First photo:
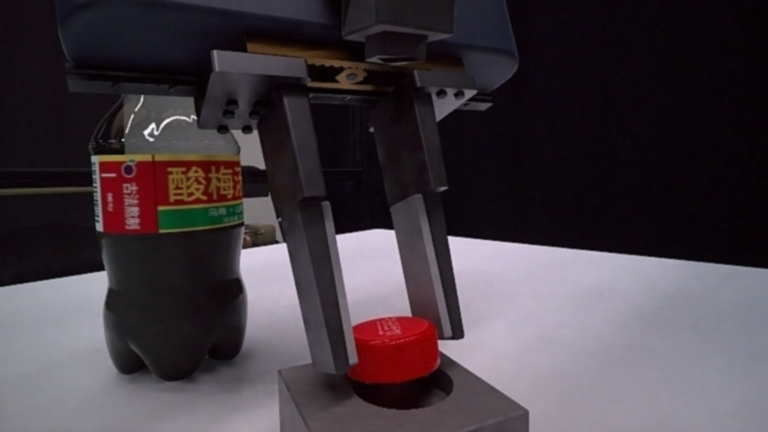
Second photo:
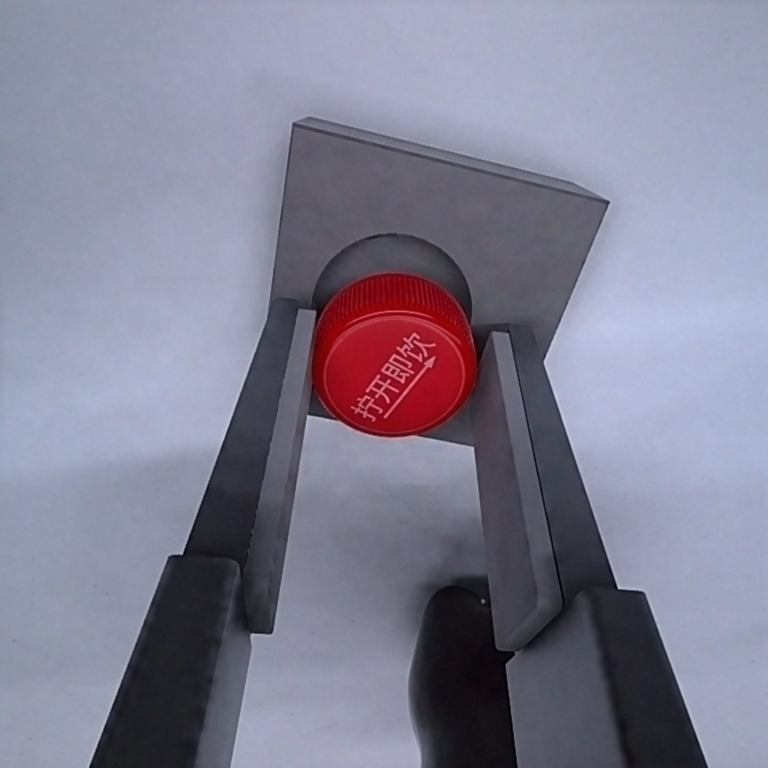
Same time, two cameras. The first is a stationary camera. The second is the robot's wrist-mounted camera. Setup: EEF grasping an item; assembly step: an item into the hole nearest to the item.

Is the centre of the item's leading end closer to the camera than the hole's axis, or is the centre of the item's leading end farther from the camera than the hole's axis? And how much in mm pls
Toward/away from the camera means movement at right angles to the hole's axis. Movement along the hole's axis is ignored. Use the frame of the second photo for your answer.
Farther, 4.4 mm
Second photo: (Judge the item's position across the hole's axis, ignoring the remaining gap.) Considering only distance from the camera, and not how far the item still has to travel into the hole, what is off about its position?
It is too far from the camera
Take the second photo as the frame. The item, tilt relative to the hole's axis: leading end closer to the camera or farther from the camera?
Closer
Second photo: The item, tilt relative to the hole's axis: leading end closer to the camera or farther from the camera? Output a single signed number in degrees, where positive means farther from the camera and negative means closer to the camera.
-6.8
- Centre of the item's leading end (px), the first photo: [393, 365]
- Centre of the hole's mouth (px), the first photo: [402, 382]
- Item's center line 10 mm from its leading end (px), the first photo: [389, 334]
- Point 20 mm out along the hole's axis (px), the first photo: [401, 320]
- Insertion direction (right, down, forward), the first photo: [0.02, 0.99, 0.10]
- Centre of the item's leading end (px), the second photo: [392, 342]
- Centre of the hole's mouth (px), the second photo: [391, 314]
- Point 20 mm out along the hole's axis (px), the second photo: [392, 359]
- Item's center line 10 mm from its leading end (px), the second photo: [393, 371]
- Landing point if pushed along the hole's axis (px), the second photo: [392, 334]
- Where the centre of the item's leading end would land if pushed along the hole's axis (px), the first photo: [393, 377]
